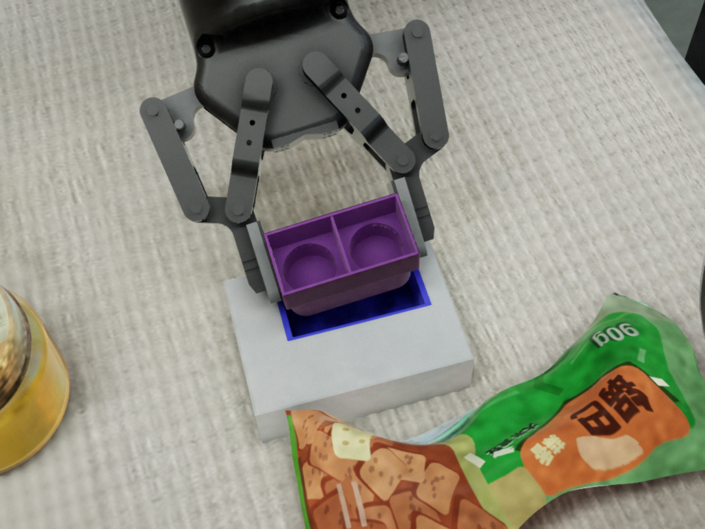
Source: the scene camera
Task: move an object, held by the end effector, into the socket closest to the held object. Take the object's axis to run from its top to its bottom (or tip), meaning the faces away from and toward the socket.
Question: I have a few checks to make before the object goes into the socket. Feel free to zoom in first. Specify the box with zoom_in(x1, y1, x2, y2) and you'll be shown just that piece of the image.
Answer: zoom_in(190, 90, 510, 410)
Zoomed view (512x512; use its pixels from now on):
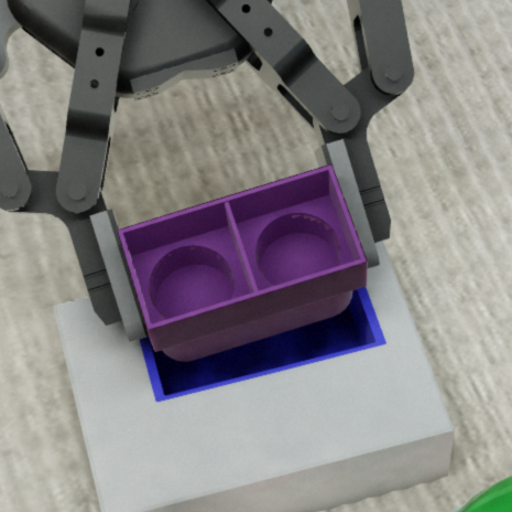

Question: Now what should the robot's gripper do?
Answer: Tilt the object's top 11.4° away from the camera, pivoting on its bottom. Move the object 0.15 cm right and 0.64 cm towards the camera. Then slide it straight in.
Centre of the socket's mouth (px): (256, 323)
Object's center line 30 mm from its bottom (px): (243, 258)
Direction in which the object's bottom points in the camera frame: [0.05, 0.36, 0.93]
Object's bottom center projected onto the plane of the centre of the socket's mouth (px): (250, 305)
